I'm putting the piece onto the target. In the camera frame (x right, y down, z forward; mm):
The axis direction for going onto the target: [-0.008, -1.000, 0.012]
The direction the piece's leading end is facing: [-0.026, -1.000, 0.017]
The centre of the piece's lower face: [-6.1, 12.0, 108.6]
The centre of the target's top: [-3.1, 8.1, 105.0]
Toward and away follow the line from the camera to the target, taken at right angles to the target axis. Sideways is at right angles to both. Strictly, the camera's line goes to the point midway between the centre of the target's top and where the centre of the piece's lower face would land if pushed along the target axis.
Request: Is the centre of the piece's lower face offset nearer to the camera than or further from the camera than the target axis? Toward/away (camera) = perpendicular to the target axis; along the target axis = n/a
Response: Further

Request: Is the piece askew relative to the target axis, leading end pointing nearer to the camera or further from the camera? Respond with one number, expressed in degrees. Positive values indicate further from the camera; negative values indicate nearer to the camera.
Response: 0

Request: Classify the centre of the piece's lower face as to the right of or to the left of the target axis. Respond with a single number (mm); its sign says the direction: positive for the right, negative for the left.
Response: -2.9

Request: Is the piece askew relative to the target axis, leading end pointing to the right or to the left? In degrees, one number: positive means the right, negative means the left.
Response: -1
